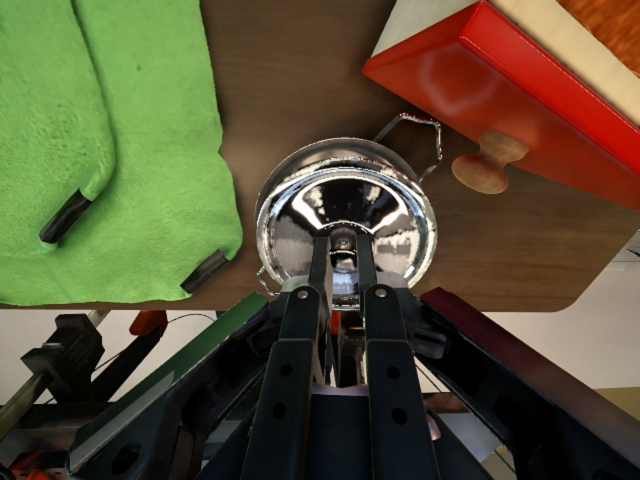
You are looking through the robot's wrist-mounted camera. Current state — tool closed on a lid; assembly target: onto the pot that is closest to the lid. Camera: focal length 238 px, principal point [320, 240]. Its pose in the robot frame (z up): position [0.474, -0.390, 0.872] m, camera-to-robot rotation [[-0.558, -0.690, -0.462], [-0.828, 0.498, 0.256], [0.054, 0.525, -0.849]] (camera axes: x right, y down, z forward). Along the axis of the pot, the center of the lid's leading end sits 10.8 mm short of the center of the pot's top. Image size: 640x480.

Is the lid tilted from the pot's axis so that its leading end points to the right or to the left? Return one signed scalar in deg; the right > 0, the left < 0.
+7.4
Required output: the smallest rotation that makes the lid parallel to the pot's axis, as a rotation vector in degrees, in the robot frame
[7, -4, 0]
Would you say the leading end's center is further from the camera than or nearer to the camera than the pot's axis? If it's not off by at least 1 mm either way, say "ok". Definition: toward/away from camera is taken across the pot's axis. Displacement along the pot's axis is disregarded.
further
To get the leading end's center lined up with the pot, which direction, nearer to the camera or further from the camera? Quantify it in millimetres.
5.8 mm nearer
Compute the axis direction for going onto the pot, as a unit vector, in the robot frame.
[0.00, 0.00, -1.00]
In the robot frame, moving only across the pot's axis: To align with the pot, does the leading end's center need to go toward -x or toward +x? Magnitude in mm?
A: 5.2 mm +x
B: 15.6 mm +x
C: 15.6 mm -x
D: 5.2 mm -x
A
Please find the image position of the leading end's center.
[343, 246]
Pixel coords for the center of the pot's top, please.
[340, 228]
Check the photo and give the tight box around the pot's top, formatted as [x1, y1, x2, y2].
[254, 136, 424, 290]
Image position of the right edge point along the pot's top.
[425, 206]
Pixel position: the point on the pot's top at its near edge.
[318, 140]
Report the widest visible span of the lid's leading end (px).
179
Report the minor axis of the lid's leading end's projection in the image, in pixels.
151
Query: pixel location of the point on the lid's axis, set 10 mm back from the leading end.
[343, 257]
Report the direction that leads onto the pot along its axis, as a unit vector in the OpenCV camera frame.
[-0.05, -0.53, 0.85]
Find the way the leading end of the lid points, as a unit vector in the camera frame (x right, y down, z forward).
[0.08, -0.53, 0.84]
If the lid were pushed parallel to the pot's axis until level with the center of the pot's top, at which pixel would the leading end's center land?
[341, 236]
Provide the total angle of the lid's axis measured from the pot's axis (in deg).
7.6
